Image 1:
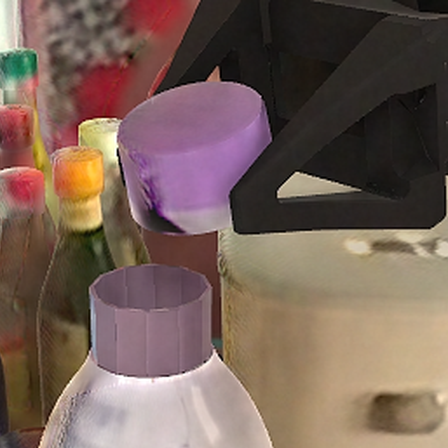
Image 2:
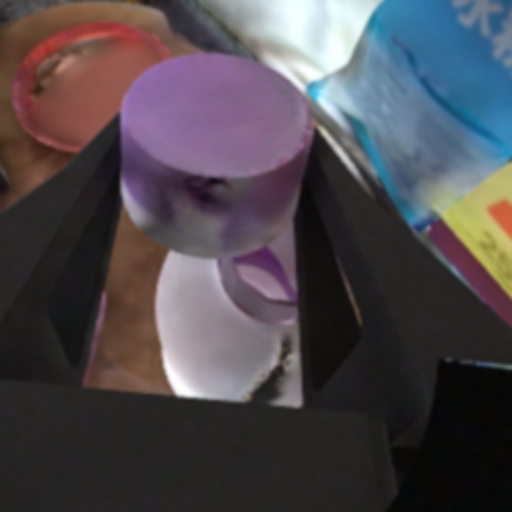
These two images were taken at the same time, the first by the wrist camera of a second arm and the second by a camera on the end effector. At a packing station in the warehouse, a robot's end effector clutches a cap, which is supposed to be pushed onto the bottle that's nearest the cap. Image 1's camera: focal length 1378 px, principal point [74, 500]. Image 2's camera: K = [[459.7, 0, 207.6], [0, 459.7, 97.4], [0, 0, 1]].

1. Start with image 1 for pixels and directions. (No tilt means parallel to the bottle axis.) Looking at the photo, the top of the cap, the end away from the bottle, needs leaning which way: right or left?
right
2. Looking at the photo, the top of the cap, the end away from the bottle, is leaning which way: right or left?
left
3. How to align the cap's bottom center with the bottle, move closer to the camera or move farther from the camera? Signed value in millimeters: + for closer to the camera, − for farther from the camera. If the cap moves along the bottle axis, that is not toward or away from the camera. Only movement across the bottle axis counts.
-20.8
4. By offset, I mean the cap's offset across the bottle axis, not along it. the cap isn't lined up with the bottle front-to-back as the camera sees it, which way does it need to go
back, away from the camera
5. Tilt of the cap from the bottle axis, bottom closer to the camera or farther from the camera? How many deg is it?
farther, 10°
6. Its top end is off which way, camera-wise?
Toward the camera.
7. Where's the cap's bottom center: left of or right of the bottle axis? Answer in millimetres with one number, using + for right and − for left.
18.6
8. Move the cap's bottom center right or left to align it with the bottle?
left
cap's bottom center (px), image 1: [205, 194]
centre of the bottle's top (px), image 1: [150, 286]
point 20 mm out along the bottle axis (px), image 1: [149, 232]
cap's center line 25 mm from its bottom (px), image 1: [190, 124]
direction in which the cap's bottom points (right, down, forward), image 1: [0.25, 0.73, 0.64]
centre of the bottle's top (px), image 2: [284, 241]
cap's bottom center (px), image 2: [210, 180]
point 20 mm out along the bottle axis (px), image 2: [295, 220]
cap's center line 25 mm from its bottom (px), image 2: [217, 113]
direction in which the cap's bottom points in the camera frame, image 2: [-0.07, 0.77, 0.63]
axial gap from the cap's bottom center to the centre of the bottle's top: 40.6 mm
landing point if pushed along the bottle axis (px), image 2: [205, 231]
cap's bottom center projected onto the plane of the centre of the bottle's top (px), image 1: [204, 310]
